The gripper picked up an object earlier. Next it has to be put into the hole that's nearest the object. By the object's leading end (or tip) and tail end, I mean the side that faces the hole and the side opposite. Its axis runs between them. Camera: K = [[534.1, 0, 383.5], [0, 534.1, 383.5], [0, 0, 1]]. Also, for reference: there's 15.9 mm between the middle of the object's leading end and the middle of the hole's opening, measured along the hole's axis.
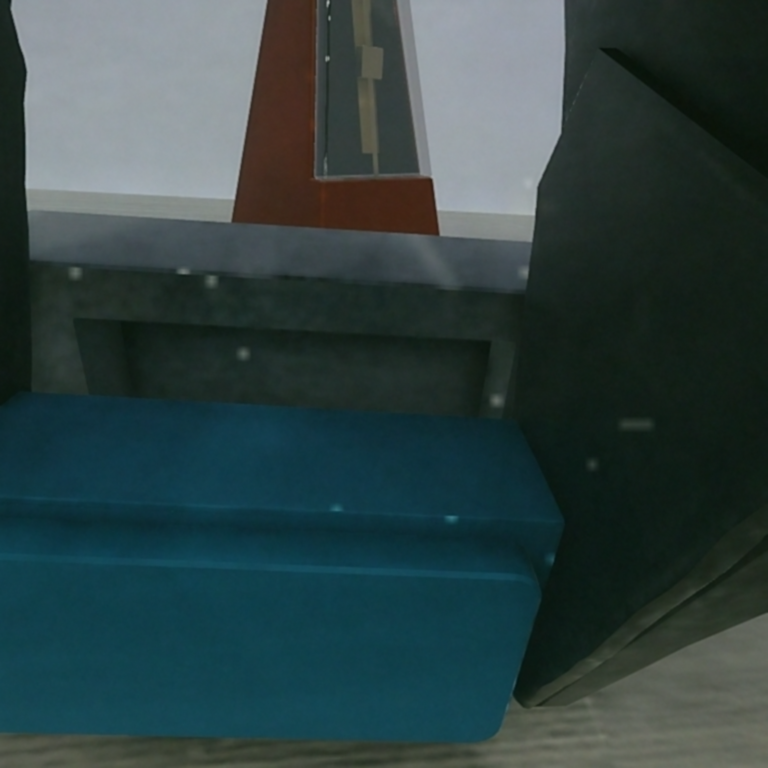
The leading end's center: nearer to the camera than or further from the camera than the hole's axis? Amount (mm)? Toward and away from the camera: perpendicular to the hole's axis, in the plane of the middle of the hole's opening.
3.1 mm further

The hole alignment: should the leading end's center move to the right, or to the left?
right

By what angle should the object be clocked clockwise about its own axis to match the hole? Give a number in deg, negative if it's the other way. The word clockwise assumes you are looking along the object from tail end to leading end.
-1

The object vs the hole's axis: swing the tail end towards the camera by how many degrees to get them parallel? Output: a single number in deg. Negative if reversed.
0

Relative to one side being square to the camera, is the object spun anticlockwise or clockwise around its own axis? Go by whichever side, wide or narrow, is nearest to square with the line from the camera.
anticlockwise

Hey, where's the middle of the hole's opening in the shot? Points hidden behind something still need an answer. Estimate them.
[299, 425]

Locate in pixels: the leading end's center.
[271, 503]

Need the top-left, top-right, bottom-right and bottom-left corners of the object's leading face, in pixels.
[6, 389], [518, 418], [478, 592], [58, 576]

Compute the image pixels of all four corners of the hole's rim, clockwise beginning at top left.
[72, 317], [516, 341], [482, 513], [111, 498]

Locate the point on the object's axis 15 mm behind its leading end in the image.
[250, 589]

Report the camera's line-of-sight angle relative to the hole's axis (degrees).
33

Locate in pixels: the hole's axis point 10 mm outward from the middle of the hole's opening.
[291, 462]

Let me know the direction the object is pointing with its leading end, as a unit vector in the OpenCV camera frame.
[-0.02, -0.46, 0.89]

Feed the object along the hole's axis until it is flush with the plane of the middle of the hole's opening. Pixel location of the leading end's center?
[287, 439]

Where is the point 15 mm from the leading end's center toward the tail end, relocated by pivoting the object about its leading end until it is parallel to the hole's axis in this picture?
[249, 590]
